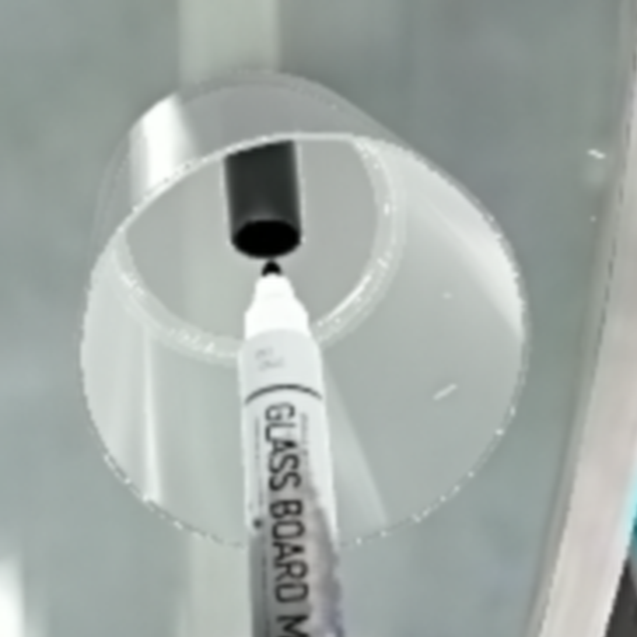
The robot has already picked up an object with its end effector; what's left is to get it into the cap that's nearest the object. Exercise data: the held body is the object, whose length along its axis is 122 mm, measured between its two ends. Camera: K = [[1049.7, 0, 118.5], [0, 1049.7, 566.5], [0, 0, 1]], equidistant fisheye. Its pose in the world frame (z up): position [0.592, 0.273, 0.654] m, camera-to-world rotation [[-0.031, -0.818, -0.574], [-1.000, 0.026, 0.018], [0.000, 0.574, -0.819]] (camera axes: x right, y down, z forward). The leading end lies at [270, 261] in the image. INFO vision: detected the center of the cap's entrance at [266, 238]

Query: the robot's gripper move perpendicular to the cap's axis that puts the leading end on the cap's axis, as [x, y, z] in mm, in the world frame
[-1.3, 0.2, -1.0]
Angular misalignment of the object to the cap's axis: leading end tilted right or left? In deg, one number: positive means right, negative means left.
0
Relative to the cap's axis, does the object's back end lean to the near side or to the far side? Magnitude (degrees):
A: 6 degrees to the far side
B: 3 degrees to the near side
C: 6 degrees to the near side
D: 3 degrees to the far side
C
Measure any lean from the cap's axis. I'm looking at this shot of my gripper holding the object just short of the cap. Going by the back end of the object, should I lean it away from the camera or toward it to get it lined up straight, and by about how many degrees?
Away from the camera, 6°
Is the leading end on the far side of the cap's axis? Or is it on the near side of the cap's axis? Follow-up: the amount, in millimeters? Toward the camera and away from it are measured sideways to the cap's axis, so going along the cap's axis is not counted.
near side, 2 mm
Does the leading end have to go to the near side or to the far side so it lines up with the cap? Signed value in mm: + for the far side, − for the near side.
2
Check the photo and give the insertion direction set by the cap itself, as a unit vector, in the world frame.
[0.58, -0.02, -0.81]
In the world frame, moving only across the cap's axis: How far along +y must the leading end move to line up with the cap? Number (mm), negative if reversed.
0
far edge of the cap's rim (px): [268, 256]
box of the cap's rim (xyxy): [235, 219, 298, 256]
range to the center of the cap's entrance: 22.6 cm
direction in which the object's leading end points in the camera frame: [0.02, -0.90, 0.43]
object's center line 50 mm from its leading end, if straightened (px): [286, 481]
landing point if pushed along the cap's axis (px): [268, 233]
